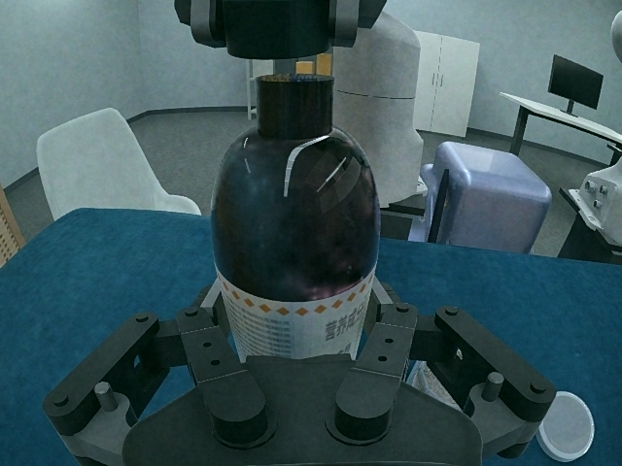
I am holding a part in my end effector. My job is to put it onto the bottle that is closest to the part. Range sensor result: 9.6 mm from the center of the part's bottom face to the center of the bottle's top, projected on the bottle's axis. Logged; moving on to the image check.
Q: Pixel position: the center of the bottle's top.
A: (294, 76)
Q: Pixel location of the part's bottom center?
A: (278, 46)
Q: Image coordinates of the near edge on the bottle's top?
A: (296, 81)
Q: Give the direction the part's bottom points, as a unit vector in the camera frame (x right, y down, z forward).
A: [-0.02, 0.67, 0.75]
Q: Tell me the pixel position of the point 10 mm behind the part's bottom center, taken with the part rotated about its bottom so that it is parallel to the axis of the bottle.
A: (278, 11)
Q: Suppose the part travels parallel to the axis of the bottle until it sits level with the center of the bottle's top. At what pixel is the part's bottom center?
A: (278, 79)
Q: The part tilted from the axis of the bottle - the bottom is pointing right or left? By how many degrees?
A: right, 1.2°
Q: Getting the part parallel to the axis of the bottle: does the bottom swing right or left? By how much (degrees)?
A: left, 1.2°
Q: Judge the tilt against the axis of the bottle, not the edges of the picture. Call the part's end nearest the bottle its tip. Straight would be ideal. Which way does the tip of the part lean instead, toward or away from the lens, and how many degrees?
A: Away from the lens, 13.5°
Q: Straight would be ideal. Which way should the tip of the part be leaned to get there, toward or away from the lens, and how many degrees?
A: Toward the lens, 13.5°
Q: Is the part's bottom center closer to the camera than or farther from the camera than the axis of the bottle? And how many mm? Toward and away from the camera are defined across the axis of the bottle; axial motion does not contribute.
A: Hard to tell from this view: somewhere between 13.0 mm closer and 0.0 mm. I'd look again from closer, or from another side.
